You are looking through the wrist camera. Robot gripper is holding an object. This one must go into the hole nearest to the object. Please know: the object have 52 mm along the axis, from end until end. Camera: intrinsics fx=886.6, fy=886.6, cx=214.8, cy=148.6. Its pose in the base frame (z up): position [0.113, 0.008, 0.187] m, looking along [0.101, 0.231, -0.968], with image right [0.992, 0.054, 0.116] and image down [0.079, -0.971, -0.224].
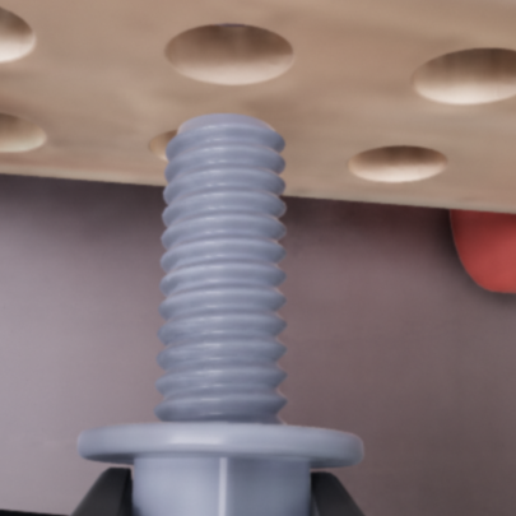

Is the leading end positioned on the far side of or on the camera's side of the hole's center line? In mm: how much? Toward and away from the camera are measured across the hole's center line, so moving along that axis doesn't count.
Far side, 1.7 mm

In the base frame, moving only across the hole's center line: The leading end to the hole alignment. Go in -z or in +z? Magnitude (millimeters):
+z, 1.6 mm

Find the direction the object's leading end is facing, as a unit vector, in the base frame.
[-0.01, 0.99, -0.16]

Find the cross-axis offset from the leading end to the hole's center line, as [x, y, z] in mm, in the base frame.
[-0.5, 0.3, 1.6]

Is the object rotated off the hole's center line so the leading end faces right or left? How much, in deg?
Left, 1°

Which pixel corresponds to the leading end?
(229,132)

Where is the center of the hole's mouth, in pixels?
(229,55)

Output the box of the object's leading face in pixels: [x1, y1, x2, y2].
[175, 109, 282, 152]

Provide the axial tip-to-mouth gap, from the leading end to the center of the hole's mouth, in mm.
10.7 mm

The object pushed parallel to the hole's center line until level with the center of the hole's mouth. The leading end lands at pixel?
(231,61)
